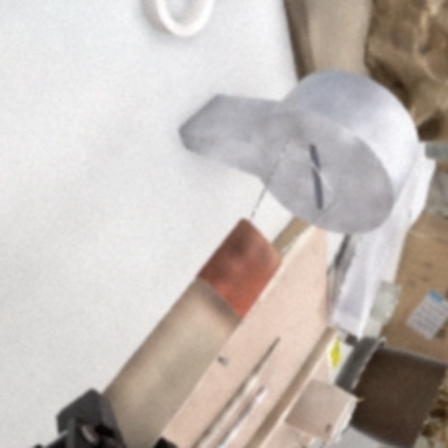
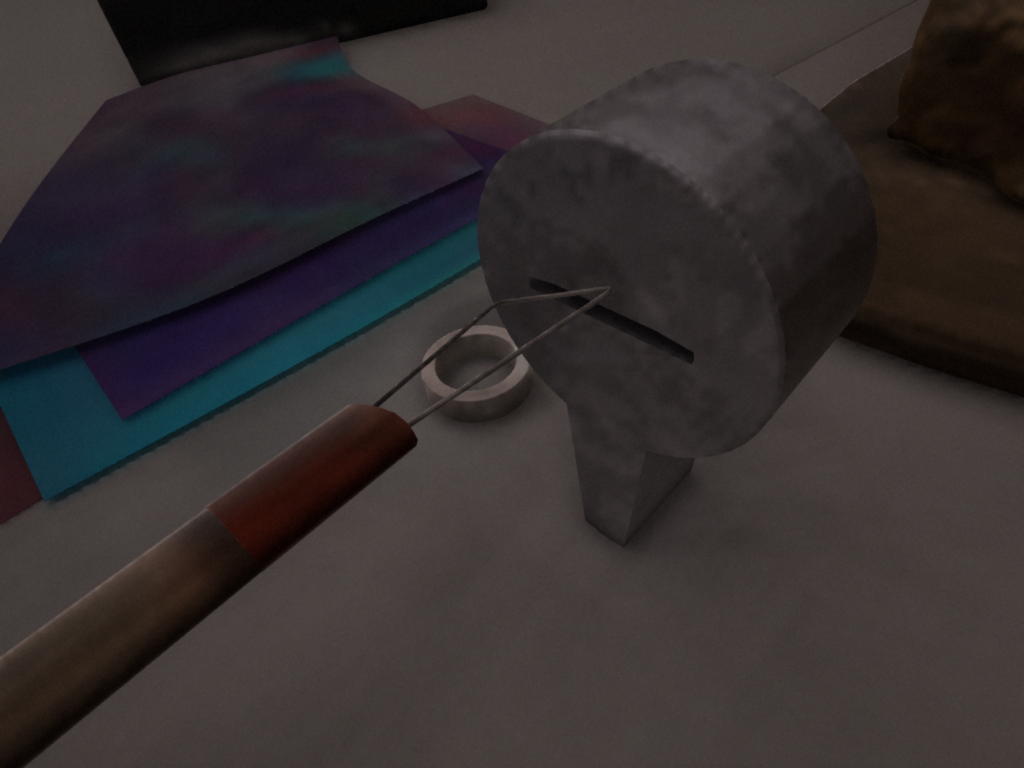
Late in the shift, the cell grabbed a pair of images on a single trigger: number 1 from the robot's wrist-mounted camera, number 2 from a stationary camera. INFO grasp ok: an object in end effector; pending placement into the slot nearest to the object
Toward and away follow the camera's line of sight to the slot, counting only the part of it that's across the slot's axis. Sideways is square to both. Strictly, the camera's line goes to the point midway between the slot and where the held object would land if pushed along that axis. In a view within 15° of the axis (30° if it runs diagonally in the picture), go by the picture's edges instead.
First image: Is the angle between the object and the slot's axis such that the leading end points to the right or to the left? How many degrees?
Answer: 0 degrees
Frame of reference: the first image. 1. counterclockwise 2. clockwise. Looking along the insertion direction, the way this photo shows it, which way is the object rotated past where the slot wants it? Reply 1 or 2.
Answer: 1
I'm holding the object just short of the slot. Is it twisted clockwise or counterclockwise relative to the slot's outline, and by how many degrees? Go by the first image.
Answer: Counterclockwise, 29 degrees.
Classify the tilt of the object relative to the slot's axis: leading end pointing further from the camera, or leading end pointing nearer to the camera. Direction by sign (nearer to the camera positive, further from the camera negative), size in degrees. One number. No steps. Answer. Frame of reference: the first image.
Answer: 1
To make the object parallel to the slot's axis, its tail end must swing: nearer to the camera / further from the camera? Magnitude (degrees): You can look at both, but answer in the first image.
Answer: nearer, 1 degree
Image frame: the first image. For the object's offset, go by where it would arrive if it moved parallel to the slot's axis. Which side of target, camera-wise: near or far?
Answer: Near.
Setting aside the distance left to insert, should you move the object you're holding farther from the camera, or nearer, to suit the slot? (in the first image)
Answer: Farther
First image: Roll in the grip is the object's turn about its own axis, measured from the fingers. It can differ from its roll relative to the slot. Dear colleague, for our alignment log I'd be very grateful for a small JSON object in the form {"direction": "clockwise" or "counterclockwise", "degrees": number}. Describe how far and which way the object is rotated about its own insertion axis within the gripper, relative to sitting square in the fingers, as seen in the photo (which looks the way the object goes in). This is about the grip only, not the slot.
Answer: {"direction": "counterclockwise", "degrees": 7}
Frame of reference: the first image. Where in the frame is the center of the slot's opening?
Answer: (317, 179)
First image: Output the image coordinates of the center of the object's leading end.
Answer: (316, 167)
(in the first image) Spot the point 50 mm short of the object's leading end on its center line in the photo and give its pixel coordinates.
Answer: (261, 243)
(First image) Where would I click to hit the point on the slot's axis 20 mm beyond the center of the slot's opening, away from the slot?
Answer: (298, 206)
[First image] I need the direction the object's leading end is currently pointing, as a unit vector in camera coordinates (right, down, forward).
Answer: [0.50, -0.61, 0.62]
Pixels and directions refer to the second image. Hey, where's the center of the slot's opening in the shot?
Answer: (604, 315)
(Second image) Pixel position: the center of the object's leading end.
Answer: (550, 294)
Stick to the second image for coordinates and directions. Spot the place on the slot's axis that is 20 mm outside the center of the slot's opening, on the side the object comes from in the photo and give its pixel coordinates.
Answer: (545, 364)
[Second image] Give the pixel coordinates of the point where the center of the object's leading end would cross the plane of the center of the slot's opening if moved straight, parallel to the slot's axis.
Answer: (561, 286)
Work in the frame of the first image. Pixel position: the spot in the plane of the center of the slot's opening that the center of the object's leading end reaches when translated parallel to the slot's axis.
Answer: (319, 162)
